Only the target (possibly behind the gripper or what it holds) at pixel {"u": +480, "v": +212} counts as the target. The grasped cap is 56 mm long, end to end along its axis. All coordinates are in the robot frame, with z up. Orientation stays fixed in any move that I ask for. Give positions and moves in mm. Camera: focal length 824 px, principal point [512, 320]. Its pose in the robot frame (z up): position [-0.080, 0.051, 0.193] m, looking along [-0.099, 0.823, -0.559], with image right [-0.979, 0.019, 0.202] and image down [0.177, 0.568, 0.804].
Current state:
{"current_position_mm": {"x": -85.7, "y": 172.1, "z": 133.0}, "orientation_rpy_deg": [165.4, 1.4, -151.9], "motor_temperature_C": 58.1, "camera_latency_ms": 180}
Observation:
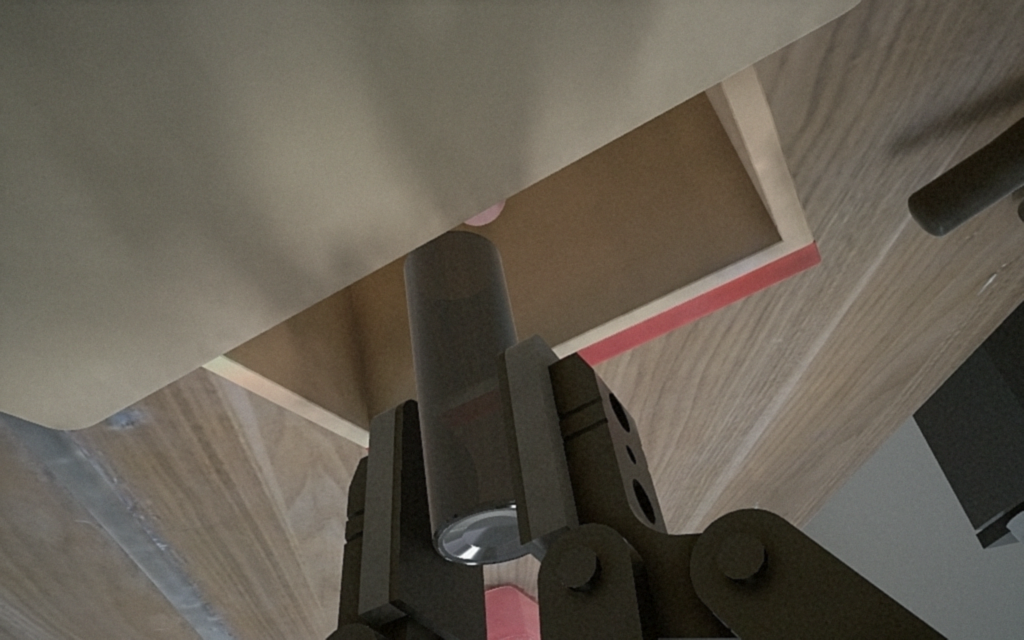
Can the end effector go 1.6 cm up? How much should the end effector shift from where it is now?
{"x": 0.0, "y": 0.0, "z": 16.0}

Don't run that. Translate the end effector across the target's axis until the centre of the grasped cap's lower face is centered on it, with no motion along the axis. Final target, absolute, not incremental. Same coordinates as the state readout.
{"x": -93.4, "y": 173.6, "z": 133.0}
